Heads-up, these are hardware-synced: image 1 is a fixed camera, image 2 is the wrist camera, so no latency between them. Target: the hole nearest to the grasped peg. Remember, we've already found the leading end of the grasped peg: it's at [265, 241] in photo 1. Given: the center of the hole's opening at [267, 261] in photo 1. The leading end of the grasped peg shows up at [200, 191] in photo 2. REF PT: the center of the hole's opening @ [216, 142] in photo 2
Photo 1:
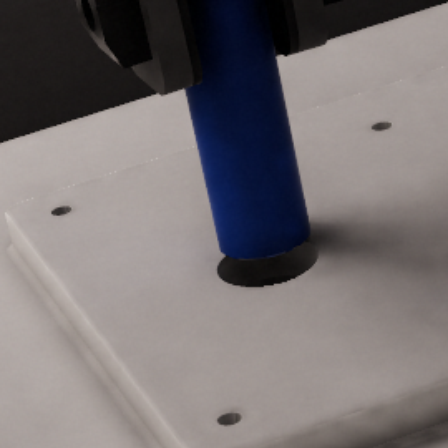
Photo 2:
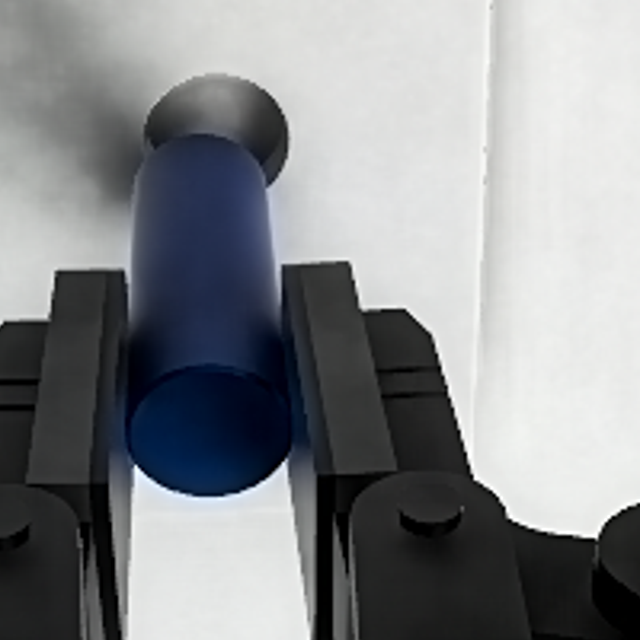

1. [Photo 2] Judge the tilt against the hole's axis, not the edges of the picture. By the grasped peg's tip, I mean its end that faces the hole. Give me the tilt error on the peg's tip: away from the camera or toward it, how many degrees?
Toward the camera, 4°
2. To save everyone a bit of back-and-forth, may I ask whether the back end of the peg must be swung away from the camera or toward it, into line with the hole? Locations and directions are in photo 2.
Toward
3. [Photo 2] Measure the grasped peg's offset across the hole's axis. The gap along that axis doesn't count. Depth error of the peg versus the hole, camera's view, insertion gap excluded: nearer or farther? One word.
farther
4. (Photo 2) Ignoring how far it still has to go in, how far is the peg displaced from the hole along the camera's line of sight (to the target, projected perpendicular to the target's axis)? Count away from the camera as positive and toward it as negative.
+6.0 mm
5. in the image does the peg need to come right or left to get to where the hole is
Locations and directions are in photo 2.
right
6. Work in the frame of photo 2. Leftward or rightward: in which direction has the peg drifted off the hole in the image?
Leftward
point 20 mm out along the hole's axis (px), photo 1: [247, 155]
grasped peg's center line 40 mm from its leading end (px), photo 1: [219, 21]
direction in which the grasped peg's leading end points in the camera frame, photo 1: [0.21, 0.88, 0.43]
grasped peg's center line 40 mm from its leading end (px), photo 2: [207, 381]
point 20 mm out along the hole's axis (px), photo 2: [220, 214]
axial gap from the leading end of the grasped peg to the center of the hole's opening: 0.7 mm
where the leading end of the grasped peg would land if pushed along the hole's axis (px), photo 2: [200, 188]
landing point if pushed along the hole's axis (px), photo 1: [266, 244]
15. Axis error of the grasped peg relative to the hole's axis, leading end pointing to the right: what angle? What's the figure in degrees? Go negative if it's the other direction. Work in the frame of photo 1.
1
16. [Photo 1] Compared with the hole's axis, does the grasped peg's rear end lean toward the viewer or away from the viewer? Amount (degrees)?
away, 4 degrees
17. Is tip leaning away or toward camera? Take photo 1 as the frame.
toward
